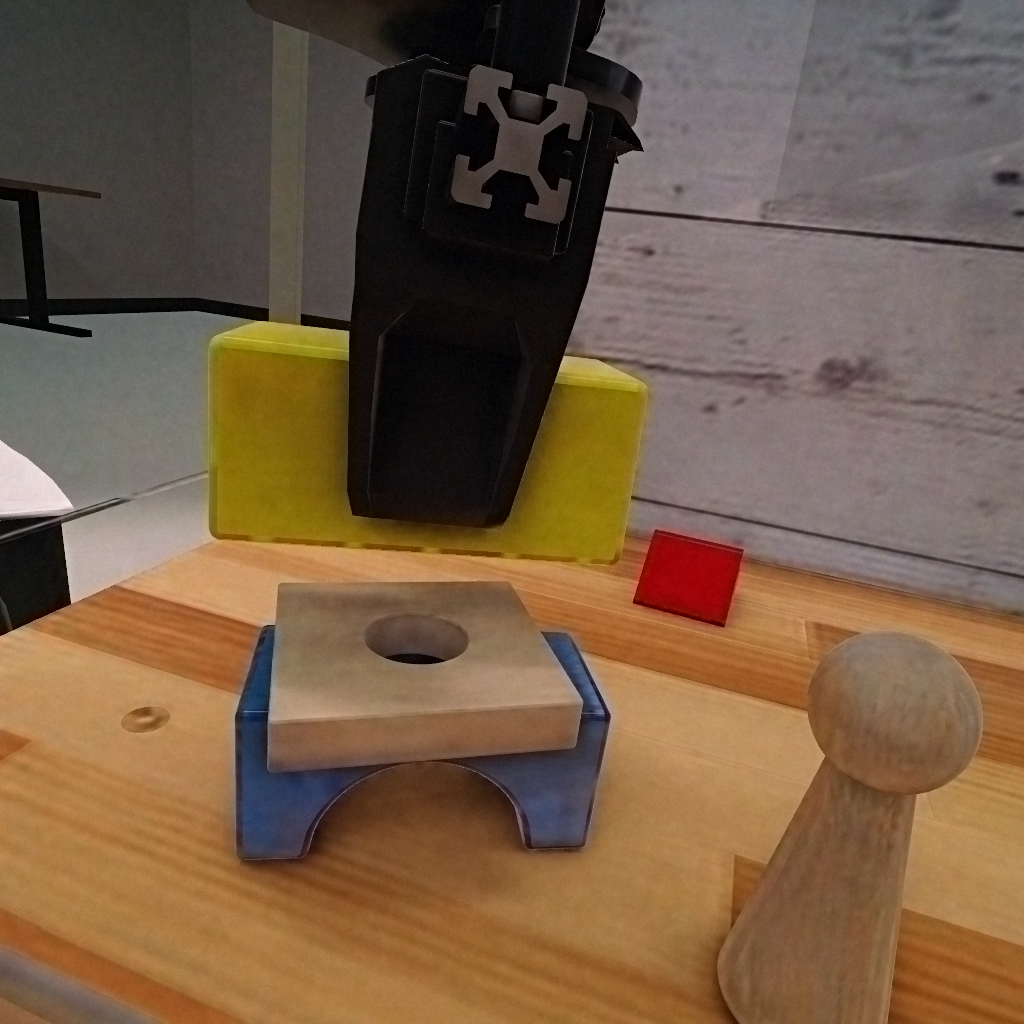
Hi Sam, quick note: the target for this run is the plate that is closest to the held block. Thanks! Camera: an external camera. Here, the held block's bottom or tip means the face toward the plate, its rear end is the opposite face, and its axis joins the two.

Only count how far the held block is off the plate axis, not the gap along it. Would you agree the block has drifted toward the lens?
No
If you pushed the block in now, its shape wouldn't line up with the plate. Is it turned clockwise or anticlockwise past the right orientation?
It's turned clockwise past it.
